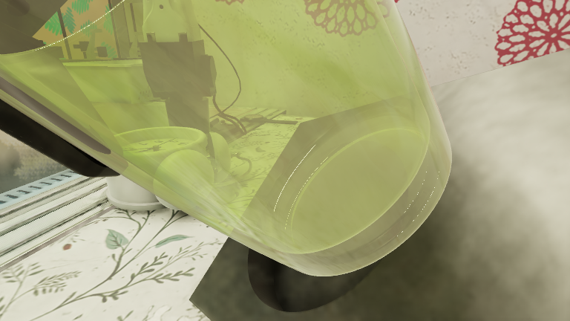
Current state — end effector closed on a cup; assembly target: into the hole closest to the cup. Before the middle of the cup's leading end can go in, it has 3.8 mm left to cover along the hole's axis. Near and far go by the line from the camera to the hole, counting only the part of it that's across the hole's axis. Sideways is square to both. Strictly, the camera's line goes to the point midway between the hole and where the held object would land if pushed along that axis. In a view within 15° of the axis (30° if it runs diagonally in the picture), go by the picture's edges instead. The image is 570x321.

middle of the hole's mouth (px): (316, 212)
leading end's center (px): (354, 189)
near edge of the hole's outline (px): (367, 274)
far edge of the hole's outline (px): (287, 178)
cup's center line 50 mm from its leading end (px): (243, 70)
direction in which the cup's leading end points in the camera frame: [0.67, 0.66, 0.35]
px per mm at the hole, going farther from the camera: 1.7
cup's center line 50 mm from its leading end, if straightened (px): (243, 72)
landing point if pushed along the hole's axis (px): (361, 196)
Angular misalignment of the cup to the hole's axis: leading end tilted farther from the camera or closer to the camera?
closer
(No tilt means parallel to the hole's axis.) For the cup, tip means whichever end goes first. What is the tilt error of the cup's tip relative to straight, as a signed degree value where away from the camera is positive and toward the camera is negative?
-4°
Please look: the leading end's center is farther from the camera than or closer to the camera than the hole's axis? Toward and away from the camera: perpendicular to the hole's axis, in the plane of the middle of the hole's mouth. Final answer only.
closer
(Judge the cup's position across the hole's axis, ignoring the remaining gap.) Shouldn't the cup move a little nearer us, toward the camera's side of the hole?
No
